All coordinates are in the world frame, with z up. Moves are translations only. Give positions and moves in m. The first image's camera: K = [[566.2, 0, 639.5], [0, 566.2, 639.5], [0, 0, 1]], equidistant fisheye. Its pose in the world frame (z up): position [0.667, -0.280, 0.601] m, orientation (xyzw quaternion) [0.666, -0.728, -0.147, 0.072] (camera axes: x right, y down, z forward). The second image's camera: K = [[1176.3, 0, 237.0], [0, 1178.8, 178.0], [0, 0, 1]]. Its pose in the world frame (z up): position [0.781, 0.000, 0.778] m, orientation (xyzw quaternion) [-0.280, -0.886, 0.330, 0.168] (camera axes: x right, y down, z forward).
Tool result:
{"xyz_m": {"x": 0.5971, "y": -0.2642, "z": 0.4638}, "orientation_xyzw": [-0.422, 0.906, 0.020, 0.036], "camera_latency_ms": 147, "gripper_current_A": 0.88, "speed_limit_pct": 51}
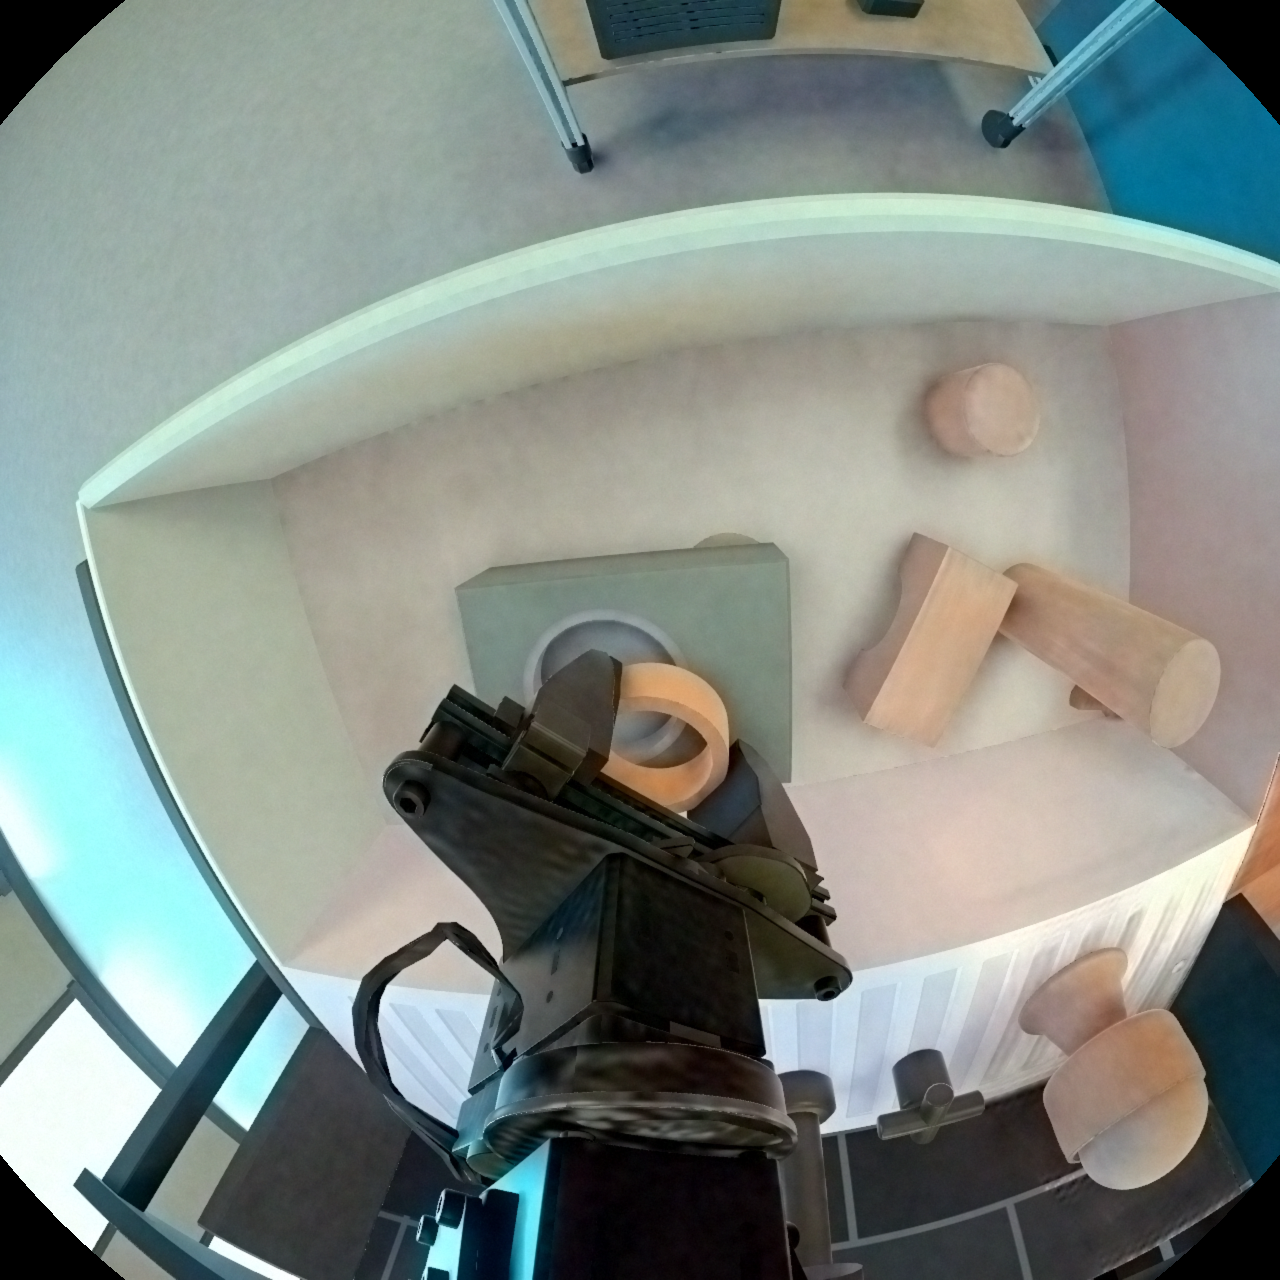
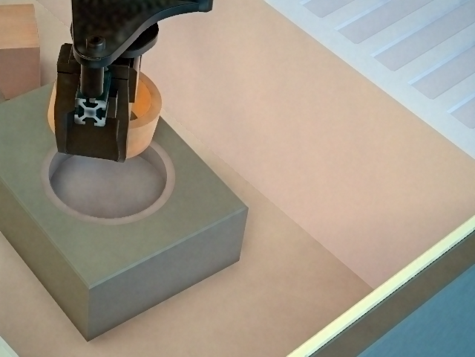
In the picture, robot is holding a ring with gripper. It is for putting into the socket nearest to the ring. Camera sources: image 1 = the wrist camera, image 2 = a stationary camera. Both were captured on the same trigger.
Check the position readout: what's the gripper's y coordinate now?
-0.2642 m
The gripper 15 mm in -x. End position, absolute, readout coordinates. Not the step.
{"x": 0.5821, "y": -0.2642, "z": 0.4638}
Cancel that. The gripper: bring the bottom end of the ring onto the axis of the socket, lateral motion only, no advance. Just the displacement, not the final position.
{"x": 0.0058, "y": 0.0146, "z": 0.0000}
